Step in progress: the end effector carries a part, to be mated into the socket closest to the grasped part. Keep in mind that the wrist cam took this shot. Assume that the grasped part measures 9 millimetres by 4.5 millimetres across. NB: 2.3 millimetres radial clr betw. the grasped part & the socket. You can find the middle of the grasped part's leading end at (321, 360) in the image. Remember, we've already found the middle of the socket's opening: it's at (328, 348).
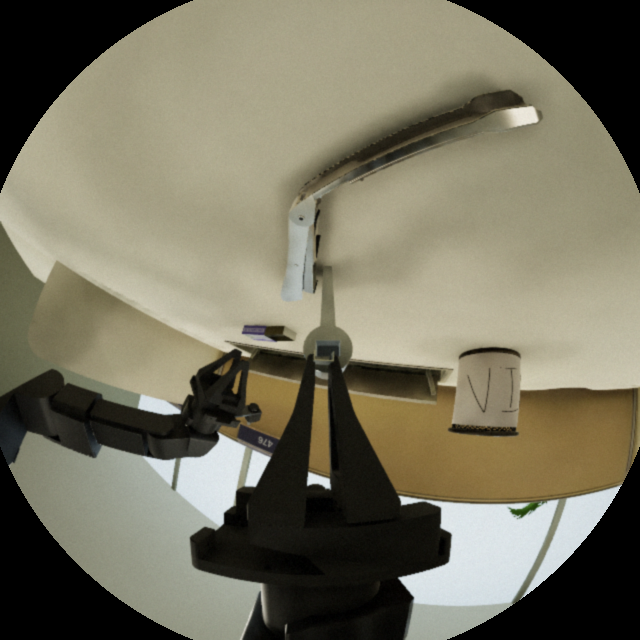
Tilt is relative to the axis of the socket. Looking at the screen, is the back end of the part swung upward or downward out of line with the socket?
downward

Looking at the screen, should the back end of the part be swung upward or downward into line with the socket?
upward

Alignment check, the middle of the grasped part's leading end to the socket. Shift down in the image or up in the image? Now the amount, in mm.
Up, 7.1 mm

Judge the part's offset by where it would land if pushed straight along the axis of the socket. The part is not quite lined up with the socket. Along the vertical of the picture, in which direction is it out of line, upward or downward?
Downward

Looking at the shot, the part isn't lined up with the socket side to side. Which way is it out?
Left

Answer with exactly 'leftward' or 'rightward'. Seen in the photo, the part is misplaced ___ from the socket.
leftward
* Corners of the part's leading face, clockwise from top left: (313, 355), (329, 356), (329, 365), (313, 364)
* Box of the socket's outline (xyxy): [315, 340, 340, 356]
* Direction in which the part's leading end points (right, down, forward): [-0.04, 0.25, 0.97]

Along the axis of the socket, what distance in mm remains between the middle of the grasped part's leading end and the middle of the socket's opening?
Can't tell exactly from nearly end-on: roughly 0 to 12 mm. A side view would settle it.
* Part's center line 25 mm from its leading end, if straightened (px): (320, 350)
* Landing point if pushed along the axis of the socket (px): (321, 360)
